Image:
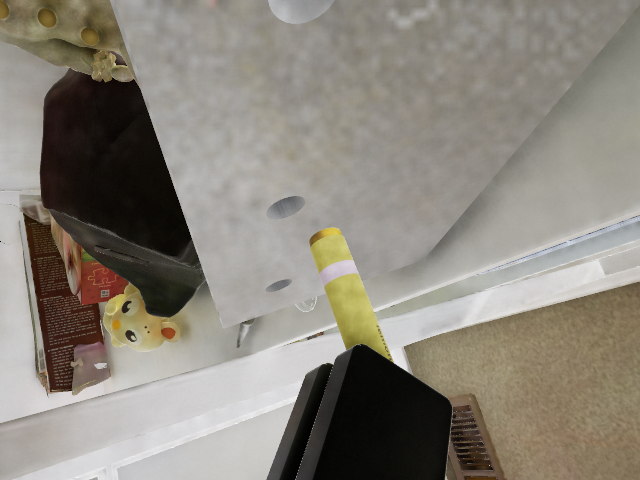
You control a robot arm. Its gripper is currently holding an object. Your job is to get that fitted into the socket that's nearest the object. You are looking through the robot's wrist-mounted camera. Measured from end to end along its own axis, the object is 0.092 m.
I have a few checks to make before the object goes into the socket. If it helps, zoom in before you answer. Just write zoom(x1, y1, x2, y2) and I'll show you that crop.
zoom(210, 170, 440, 400)
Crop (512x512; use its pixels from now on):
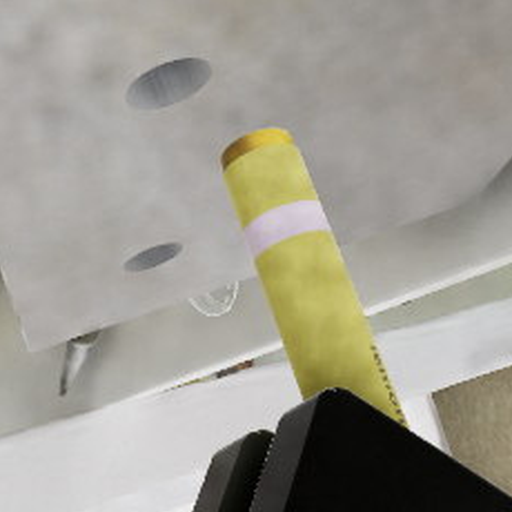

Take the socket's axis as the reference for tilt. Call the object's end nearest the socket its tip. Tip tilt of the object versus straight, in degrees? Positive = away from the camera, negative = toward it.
+2°

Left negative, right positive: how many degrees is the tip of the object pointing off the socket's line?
2°

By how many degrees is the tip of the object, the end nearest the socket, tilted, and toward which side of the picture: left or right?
2° to the right
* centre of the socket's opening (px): (168, 84)
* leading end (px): (254, 146)
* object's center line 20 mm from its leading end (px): (326, 337)
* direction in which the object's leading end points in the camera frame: [-0.32, -0.86, 0.39]
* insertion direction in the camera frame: [-0.36, -0.86, 0.35]
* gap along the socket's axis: 10 mm
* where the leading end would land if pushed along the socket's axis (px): (219, 64)
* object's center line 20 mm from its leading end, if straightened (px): (334, 336)
